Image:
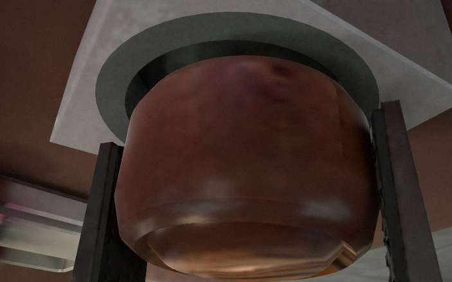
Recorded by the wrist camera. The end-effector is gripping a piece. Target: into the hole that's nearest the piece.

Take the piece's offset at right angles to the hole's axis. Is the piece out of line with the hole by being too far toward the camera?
Yes
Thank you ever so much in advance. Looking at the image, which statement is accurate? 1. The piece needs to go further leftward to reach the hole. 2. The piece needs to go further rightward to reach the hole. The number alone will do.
1
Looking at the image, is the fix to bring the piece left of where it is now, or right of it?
The fix is to bring it left.
